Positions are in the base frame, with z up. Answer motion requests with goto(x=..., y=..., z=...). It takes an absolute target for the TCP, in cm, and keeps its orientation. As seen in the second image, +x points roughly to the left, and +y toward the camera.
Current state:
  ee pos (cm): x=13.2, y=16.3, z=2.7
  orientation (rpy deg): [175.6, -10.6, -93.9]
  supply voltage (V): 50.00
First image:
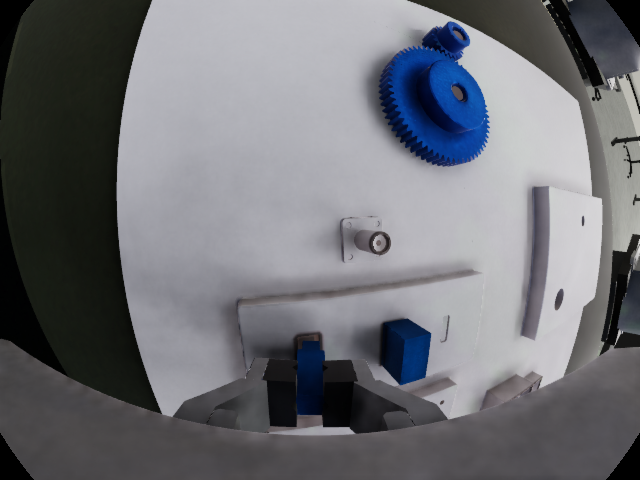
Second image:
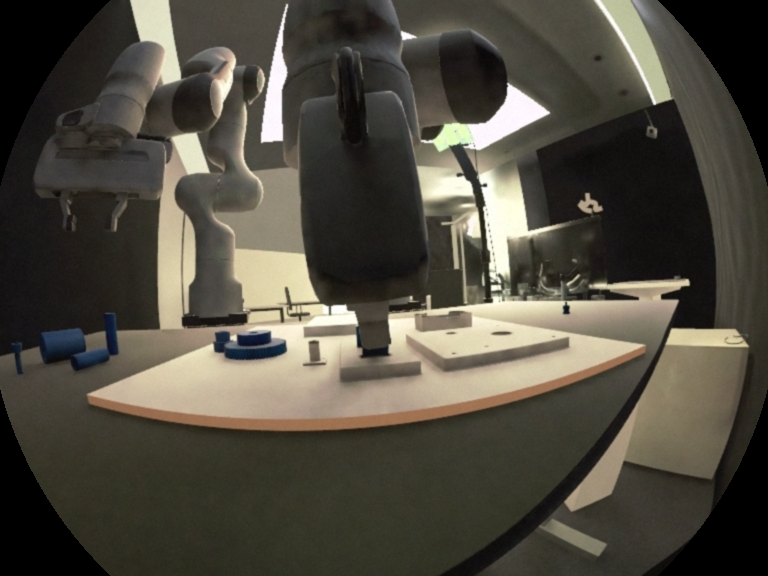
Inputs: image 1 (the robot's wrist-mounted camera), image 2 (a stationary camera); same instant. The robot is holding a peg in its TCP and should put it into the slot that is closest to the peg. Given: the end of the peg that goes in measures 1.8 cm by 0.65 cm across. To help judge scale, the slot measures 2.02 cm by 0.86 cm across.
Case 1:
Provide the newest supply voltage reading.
50.00 V
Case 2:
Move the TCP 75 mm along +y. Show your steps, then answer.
Now at x=13.2, y=16.3, z=2.7
Move by x=0.0, y=7.5, z=0.0
x: 13.2 + 0.0 = 13.2
y: 16.3 + 7.5 = 23.8
z: 2.7 + 0.0 = 2.7
Answer: goto(x=13.2, y=23.8, z=2.7)
